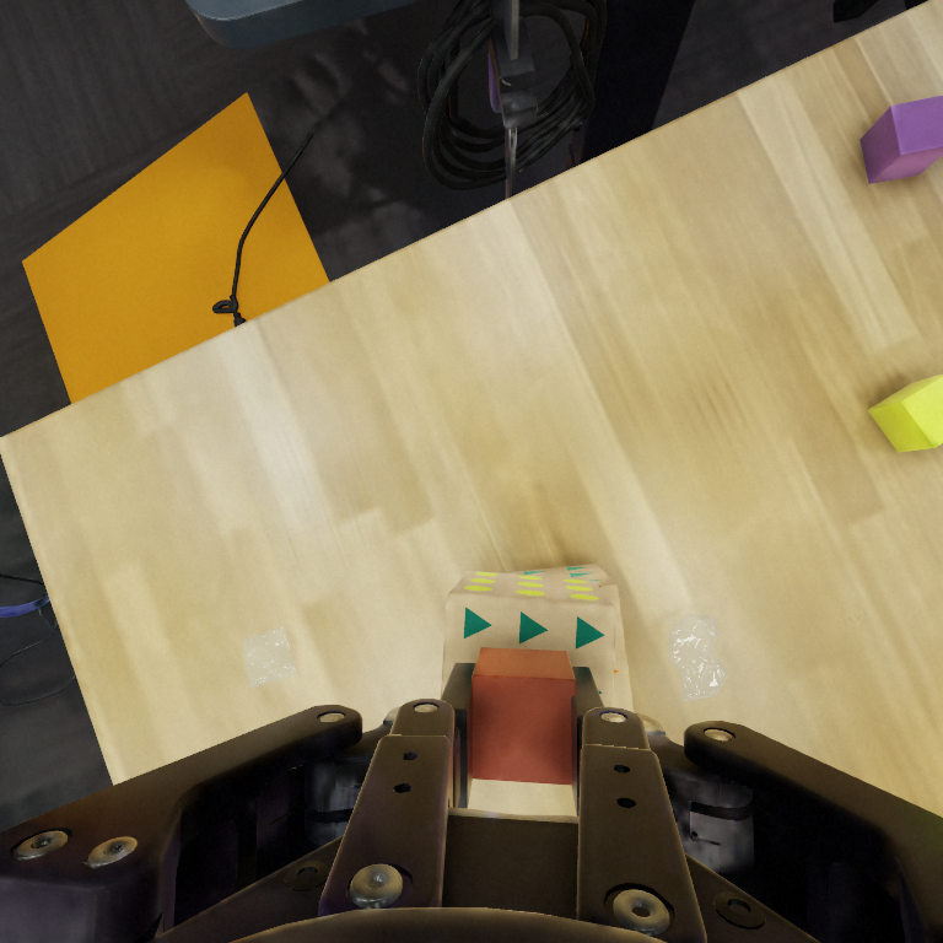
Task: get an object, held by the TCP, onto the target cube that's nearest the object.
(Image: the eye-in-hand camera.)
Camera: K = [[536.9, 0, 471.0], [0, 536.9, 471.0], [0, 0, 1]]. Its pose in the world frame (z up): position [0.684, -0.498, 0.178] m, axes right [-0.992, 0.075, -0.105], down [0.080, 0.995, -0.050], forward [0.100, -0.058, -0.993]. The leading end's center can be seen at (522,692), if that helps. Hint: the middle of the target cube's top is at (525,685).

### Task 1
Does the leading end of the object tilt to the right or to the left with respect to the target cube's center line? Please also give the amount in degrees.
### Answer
Left, 1°
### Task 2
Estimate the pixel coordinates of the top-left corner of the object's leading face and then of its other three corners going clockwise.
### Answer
(480,646), (567,650), (566,738), (478,733)
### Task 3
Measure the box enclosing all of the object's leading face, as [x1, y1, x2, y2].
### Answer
[478, 646, 567, 738]
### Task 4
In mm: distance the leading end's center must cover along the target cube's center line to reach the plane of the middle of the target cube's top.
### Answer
12.7 mm
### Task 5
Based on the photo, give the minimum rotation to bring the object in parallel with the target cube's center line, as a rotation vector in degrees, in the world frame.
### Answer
[0, 1, 0]
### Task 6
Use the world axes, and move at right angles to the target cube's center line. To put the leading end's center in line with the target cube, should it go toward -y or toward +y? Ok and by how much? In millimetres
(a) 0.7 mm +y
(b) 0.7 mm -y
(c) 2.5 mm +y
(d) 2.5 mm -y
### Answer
c
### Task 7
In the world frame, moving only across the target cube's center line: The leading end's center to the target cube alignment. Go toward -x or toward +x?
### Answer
-x
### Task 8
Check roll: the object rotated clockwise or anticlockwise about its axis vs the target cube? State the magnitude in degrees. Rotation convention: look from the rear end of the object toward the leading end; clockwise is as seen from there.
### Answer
Anticlockwise, 3°
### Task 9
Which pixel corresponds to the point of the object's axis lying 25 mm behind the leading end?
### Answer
(522,728)
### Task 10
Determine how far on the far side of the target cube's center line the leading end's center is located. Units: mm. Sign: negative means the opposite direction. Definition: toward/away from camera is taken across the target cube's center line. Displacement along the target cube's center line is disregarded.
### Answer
-2.4
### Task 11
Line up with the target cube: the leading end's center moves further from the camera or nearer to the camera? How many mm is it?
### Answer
Further, 2.4 mm
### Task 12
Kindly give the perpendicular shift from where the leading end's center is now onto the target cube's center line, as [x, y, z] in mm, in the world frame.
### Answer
[-0.6, 2.5, 0.0]
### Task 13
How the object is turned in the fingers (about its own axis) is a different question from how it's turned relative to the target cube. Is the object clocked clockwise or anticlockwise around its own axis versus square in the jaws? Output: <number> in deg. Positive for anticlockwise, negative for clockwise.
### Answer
0
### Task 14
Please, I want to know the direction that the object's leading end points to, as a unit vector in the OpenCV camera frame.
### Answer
[0.10, 0.05, 0.99]
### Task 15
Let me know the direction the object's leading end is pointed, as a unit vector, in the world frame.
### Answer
[0.01, 0.00, -1.00]
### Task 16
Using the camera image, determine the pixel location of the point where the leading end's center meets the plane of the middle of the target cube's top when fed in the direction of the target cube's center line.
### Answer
(523,677)
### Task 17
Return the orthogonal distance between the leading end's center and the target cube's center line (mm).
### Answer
2.5 mm
